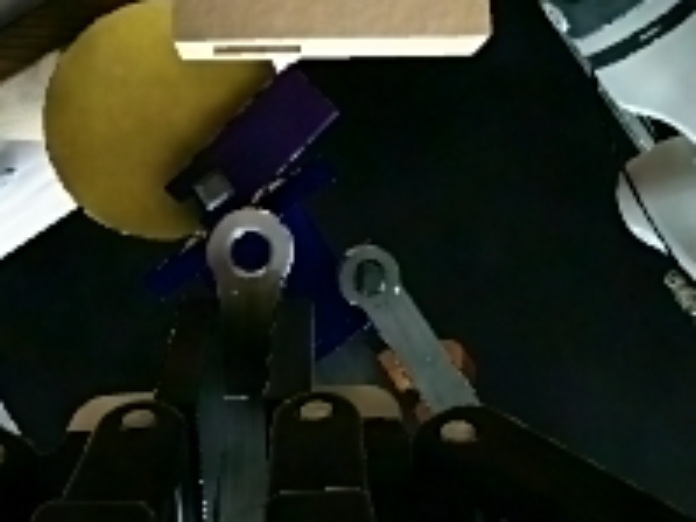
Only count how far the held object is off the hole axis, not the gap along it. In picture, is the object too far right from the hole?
No
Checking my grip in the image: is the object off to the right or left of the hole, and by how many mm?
Left, 2 mm
